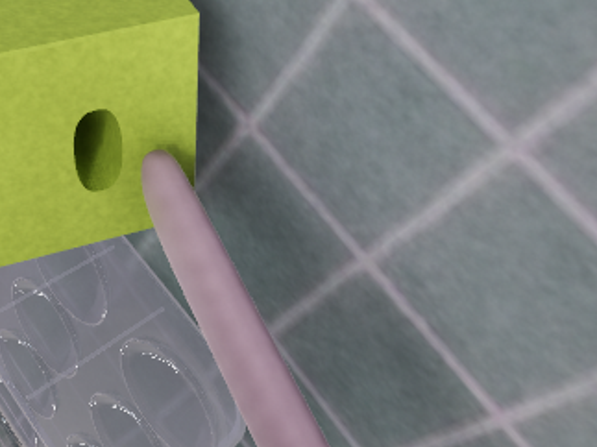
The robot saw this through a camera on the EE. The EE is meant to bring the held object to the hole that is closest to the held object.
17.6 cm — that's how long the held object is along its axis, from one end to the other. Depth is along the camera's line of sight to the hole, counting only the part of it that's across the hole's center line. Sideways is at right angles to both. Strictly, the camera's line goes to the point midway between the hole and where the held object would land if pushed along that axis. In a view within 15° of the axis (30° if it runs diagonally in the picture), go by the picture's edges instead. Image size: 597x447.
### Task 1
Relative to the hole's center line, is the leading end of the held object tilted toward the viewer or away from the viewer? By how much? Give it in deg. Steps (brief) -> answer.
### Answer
Leading end at (150, 162)
50 mm back along its center line: (279, 415)
If it were straight, that would be at (282, 402)
The difference has a component of 11.4 px away from the viewer
At about 3.84 px/mm, that's 11.4 / 3.84 = 3.0 mm
Its rear end leans asin(3.0 / 50) = 3° that way, so its leading end points toward the viewer
Final answer: Toward, 3°
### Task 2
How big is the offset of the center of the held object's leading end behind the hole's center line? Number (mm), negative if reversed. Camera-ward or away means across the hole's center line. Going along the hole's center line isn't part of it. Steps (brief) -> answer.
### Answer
Leading end at (150, 162), hole at (98, 151)
Gap along the axis ≈ 2.0 mm
Pushed straight in, it lands at (147, 155)
Its miss has a component of 25.2 px away from the viewer
Scale that way ≈ 4.11 px/mm
Offset = 25.2 / 4.11 = 6.1 mm
Final answer: 6.1
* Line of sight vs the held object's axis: 48°
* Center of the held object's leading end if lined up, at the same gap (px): (101, 158)
